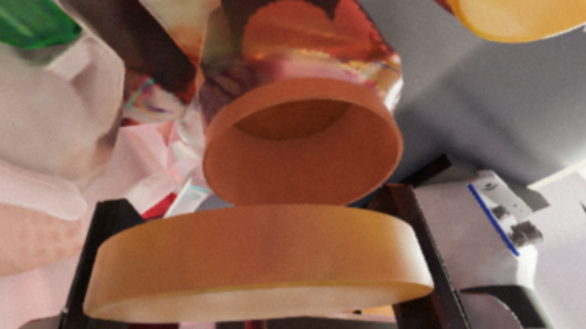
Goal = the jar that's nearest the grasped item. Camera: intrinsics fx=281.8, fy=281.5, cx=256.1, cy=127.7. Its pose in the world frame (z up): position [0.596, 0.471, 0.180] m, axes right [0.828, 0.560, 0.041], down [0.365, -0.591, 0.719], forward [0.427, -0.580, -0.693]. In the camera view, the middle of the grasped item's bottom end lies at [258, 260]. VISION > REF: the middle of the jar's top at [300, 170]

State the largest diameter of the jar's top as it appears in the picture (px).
202
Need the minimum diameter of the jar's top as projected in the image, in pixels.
118
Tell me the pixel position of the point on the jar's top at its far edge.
[301, 215]
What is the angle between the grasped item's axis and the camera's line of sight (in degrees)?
78
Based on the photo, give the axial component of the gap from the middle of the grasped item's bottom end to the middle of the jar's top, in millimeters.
35
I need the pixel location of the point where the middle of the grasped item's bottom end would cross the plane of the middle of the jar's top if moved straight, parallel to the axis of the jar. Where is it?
[254, 159]
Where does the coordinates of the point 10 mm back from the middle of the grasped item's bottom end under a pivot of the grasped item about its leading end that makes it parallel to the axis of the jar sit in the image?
[260, 302]
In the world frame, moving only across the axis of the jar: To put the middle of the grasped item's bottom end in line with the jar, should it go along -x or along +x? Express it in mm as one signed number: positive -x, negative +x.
-19
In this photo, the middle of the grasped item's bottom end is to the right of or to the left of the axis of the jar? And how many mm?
17 mm left
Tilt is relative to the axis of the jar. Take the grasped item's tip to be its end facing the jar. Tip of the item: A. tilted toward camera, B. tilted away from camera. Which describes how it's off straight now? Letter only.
A
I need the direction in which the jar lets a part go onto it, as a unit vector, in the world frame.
[0.00, 0.00, -1.00]
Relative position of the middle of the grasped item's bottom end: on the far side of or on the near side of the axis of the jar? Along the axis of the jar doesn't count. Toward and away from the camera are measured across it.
Near side
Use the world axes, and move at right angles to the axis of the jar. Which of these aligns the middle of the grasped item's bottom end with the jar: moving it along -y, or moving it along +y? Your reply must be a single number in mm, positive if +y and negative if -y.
3
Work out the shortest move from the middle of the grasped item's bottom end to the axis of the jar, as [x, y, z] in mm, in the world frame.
[19.1, 3.2, 0.0]
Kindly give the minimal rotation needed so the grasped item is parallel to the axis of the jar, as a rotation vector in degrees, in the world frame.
[-5, -5, 0]
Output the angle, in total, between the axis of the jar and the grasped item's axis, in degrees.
7
